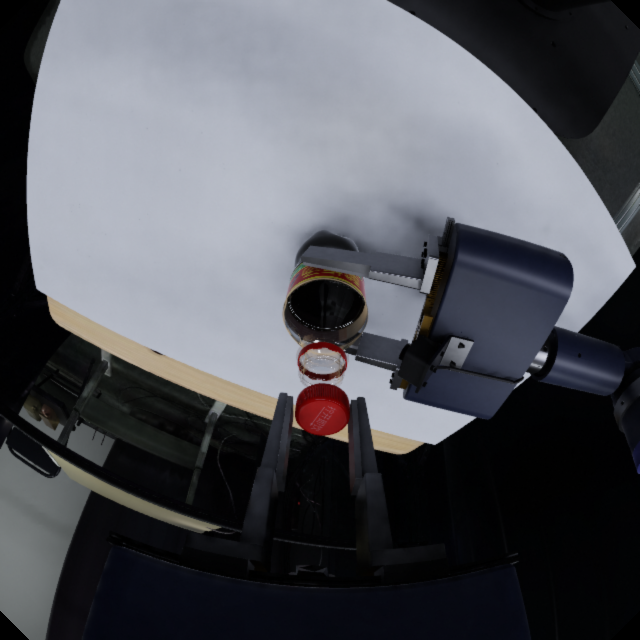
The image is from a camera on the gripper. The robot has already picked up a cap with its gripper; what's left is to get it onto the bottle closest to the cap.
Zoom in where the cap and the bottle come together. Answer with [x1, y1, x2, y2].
[280, 330, 380, 430]
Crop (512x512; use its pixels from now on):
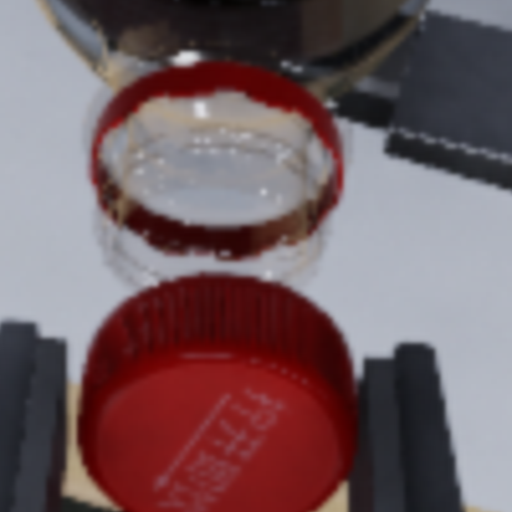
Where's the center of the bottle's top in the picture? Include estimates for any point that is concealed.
(211, 252)
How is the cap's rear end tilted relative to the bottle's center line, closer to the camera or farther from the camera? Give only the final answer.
Closer
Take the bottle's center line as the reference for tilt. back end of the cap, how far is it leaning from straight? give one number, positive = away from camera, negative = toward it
-14.8°
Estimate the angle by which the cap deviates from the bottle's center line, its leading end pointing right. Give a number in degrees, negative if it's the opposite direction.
-0.6
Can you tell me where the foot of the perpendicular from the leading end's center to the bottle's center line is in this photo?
(205, 346)
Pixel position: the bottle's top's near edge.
(215, 178)
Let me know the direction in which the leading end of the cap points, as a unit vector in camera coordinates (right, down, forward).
[0.03, -0.42, 0.91]
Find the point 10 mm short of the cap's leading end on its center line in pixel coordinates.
(217, 437)
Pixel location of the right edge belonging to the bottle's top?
(323, 258)
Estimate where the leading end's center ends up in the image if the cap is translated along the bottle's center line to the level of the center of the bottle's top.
(224, 284)
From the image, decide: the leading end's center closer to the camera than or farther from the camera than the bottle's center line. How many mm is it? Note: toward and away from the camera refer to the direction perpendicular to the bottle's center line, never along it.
Farther, 5.7 mm
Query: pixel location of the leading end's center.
(219, 376)
